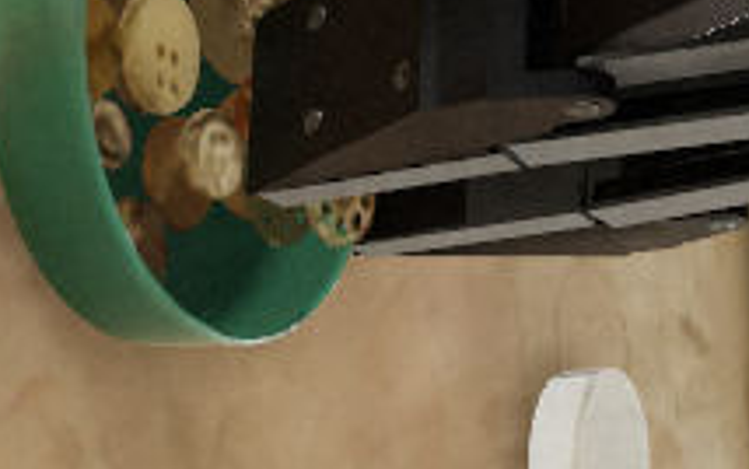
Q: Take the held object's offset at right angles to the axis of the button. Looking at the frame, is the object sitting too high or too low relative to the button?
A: Too high

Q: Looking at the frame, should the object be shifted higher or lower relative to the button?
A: Lower

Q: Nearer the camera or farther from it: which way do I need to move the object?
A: Farther from it.

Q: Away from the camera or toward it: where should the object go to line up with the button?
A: Away from it

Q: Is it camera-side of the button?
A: Yes.

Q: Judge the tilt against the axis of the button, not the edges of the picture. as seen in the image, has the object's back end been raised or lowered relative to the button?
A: it's been lowered.
